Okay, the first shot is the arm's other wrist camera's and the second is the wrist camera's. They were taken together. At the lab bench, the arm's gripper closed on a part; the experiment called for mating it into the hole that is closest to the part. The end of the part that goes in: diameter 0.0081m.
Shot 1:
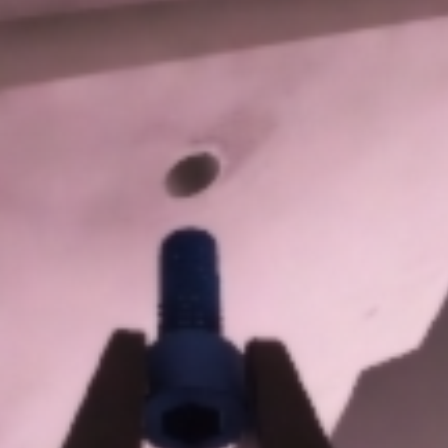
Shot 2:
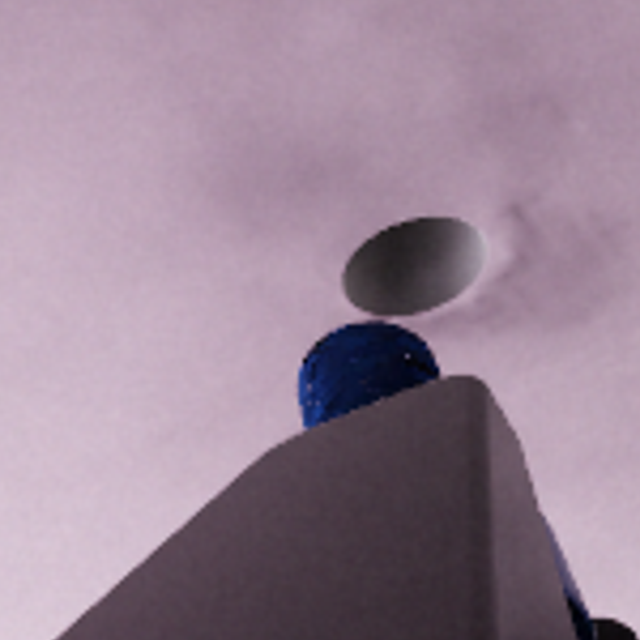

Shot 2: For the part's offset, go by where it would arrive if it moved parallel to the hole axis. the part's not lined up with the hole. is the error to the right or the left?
to the left

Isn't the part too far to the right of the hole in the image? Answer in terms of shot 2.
No

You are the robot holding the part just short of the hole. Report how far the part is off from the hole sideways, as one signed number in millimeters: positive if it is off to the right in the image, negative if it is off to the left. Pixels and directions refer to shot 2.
-4.7 mm

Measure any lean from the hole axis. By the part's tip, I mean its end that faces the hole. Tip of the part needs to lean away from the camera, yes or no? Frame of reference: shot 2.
No

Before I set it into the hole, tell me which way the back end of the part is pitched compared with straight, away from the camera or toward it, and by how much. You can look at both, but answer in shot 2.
Toward the camera by 26°

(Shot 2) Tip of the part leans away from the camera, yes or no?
Yes

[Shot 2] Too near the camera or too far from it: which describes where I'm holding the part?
Too near the camera.
